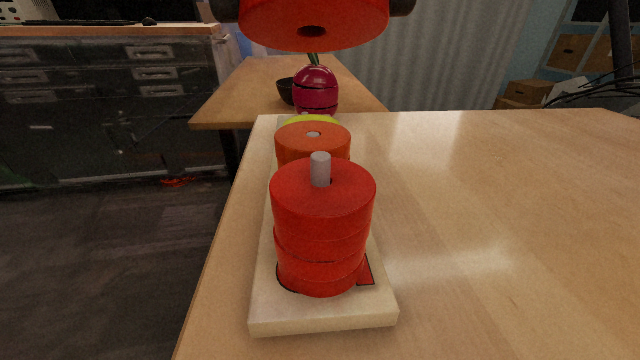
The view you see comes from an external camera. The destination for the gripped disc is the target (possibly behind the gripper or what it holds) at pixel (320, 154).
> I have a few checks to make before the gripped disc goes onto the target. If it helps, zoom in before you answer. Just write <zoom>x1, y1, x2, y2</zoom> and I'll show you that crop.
<zoom>180, 0, 420, 240</zoom>
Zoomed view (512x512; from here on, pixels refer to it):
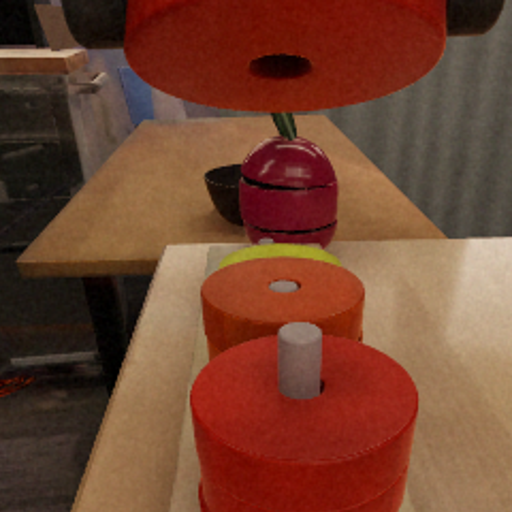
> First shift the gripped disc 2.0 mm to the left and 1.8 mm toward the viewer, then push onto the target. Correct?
Not yet. That move goes the wrong way. Swing the gripped disc's top 2.0° to the right and 22.1° toward the viewer, pivoting on its leading end. Shift the gripped disc 2.0 mm to the right and 1.8 mm toward the viewer. Then slide it straight on.
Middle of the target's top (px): [299, 330]
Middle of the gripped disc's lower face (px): [285, 68]
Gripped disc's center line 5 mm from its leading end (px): [284, 21]
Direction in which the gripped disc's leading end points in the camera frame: [0.03, 0.98, 0.20]
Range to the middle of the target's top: 8.2 cm
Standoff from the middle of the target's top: 34.4 mm
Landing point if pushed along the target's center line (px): [286, 325]
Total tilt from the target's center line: 22.2°
